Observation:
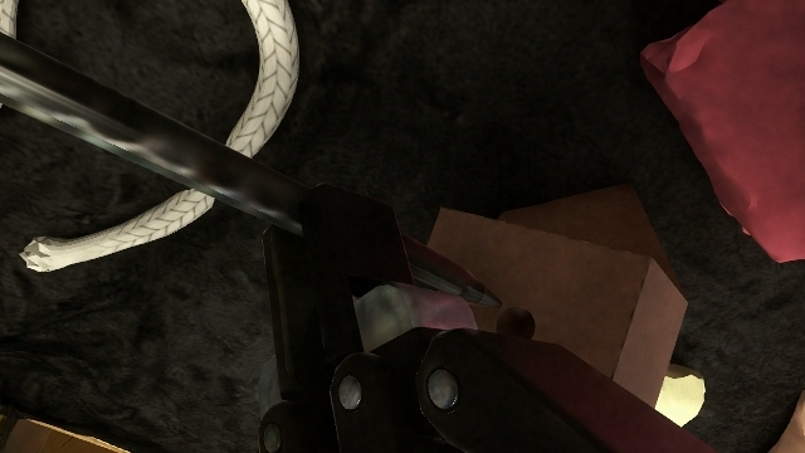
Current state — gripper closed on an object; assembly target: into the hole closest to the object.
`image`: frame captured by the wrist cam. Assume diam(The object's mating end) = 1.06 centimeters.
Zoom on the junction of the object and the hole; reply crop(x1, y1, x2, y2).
crop(380, 170, 610, 400)
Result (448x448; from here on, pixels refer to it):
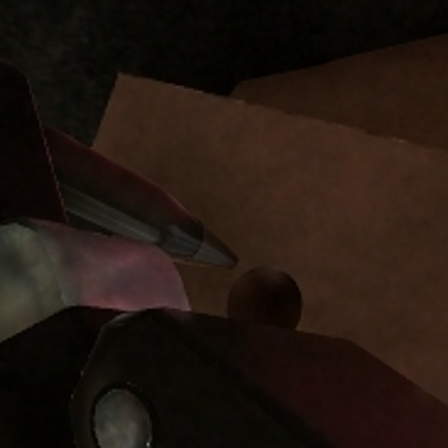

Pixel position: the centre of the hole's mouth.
(263, 306)

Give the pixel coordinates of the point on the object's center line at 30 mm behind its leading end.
(76, 187)

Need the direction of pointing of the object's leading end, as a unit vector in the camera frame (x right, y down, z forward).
[0.74, 0.38, 0.56]

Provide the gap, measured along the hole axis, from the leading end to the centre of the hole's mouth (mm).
15.7 mm

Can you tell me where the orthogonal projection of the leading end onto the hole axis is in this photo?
(219, 287)

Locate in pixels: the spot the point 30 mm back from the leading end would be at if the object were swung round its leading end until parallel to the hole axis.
(128, 211)

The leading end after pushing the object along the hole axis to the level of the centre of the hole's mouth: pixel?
(276, 282)

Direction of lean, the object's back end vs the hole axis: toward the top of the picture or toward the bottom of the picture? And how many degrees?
0°

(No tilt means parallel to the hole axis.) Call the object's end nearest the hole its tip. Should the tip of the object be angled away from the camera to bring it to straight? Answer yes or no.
yes
